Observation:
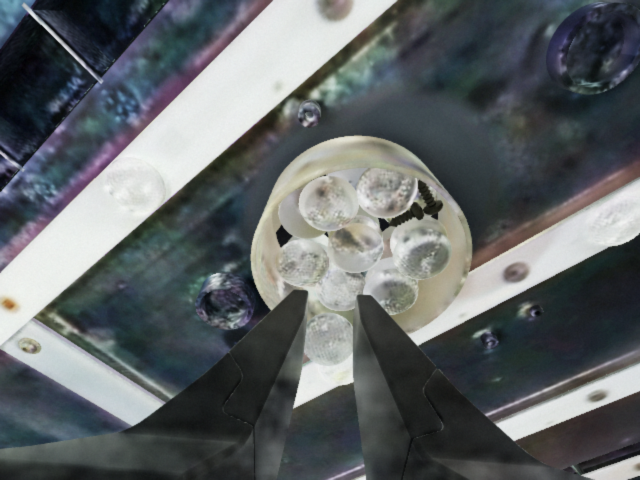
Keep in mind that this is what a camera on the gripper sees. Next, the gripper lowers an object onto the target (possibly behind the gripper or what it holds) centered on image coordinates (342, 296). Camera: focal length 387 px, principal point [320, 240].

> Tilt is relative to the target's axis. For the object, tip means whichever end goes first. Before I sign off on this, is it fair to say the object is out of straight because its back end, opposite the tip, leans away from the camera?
No
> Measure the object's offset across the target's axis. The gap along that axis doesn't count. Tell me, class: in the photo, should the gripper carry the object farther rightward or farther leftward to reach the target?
It should carry it farther rightward.
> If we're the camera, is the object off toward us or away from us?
away from us
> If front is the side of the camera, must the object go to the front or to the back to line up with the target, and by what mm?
To the front, 8 mm.
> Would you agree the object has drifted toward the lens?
No
